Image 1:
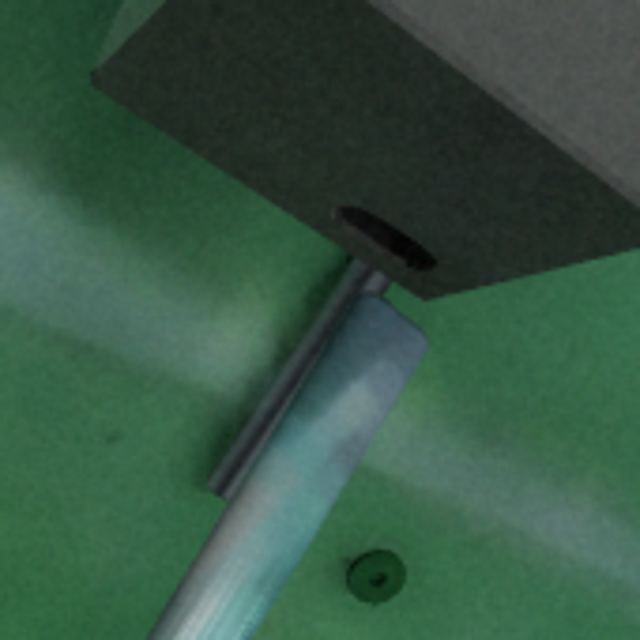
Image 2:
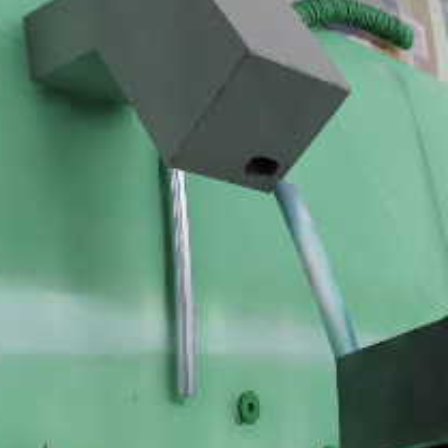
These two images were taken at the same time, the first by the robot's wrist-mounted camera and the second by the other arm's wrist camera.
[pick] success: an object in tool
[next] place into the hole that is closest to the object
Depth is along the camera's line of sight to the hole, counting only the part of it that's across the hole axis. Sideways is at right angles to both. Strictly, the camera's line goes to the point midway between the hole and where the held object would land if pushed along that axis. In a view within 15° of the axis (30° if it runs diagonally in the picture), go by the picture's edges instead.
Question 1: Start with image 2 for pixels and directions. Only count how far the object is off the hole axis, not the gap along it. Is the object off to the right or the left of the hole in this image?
The right
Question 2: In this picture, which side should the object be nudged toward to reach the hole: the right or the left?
It should be nudged toward the left.
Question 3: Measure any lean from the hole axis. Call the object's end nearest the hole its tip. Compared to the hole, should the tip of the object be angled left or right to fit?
Left.
